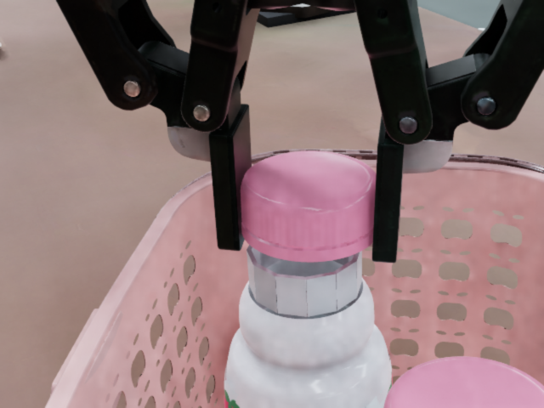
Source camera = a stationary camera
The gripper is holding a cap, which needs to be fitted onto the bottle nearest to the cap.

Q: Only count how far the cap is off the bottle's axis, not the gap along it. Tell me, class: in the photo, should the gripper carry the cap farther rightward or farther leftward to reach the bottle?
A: It should carry it farther leftward.
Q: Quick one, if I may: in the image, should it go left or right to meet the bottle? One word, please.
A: left
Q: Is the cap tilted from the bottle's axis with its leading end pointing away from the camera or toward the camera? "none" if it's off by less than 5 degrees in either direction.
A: none
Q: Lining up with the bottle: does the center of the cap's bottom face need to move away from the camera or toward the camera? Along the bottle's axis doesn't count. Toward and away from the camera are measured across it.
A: Away
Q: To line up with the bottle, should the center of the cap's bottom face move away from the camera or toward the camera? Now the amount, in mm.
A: Away, 3 mm
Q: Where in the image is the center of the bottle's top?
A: x=303, y=246
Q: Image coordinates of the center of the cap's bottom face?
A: x=310, y=226
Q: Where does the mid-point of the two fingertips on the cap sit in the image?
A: x=309, y=242
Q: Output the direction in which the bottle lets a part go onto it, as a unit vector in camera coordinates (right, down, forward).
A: [0.04, 0.88, 0.47]
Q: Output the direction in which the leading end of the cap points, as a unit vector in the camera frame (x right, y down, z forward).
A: [0.03, 0.89, 0.45]
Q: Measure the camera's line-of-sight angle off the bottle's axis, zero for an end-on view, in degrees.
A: 59 degrees
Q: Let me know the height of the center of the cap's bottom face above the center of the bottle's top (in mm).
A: 9 mm
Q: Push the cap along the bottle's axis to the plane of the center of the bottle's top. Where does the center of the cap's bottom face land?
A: x=310, y=251
